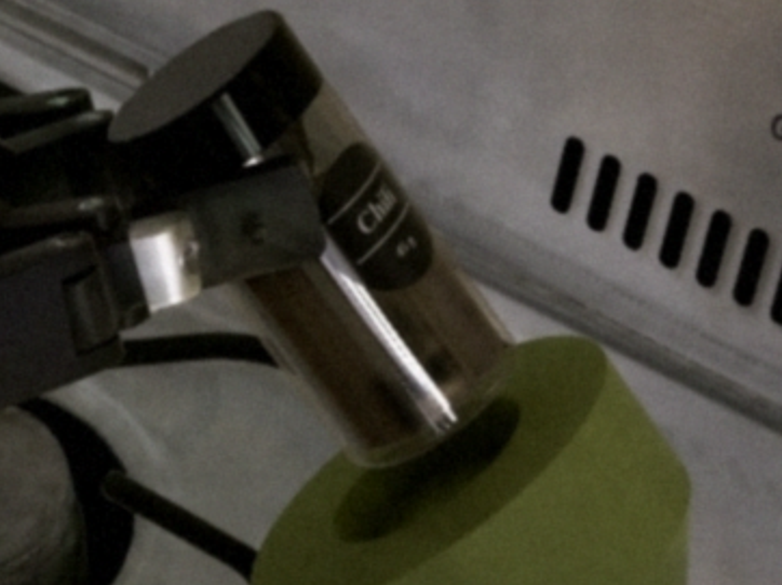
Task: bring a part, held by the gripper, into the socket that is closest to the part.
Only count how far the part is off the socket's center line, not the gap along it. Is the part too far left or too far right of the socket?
right

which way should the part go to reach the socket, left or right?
left

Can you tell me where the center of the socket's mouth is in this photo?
(425, 469)

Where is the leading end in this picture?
(437, 407)

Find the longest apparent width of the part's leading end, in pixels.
201 px

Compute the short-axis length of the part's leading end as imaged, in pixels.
67 px

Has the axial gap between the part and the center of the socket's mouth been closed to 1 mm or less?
no

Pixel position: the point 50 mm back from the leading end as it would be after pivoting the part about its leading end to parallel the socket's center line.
(306, 226)

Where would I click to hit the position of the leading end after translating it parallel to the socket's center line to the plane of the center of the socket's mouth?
(464, 444)
